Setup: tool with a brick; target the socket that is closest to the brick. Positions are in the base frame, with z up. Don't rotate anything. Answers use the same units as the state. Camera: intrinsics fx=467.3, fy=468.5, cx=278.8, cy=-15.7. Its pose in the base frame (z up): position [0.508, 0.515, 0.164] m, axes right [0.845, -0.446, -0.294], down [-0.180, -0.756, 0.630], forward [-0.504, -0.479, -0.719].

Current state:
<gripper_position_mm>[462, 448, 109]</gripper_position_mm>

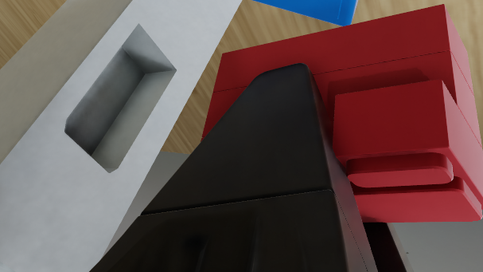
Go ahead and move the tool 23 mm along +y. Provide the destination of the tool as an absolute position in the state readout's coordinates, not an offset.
[462, 471, 109]
